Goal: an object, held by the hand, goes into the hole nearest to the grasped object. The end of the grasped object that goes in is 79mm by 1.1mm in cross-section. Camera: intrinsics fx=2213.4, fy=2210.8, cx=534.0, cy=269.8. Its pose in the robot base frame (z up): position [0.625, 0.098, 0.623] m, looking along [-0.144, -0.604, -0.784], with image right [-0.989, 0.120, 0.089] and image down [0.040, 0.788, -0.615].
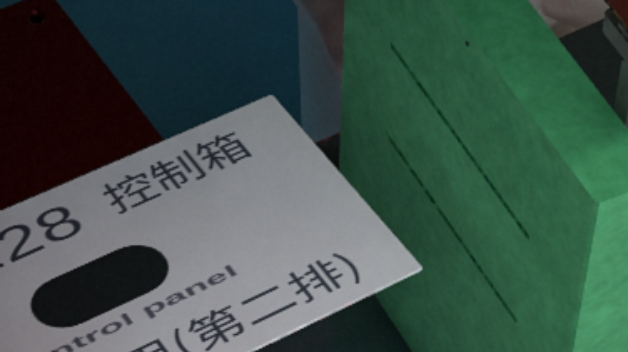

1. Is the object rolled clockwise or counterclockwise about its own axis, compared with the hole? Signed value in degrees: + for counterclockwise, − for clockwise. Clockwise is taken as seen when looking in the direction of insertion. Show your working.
Across its leading end, its midline runs from (273, 94) to (423, 268)
Matched to the hole, that would run from (272, 86) to (423, 277)
So it's rolled about 5° counterclockwise
=> 5
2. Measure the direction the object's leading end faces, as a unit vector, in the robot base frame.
[-0.89, -0.46, 0.01]
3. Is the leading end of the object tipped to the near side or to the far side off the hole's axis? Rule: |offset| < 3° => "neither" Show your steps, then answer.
If it were straight, the object would be seen about 72° from end-on
It's seen about 70° from end-on
Its rear end leans 72 - 70 = 2° to the near side, so its leading end points to the far side
=> neither
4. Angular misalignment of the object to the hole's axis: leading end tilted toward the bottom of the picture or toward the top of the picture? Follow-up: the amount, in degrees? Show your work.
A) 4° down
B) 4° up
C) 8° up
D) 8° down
Leading end at (345, 178)
50 mm back along its center line: (183, 252)
If it were straight, that would be at (177, 241)
The difference has a component of 12.1 px toward the bottom of the picture
At about 3.77 px/mm, that's 12.1 / 3.77 = 3.2 mm
Its rear end leans asin(3.2 / 50) = 4° that way, so its leading end points toward the top of the picture
=> B
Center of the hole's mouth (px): (457, 138)
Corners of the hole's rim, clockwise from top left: (391, 42), (529, 235), (528, 240), (390, 47)
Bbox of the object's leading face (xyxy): [273, 95, 423, 268]
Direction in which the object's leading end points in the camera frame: [0.82, -0.41, 0.40]
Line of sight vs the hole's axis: 69°
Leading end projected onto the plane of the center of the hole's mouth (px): (462, 134)
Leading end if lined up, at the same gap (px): (341, 181)
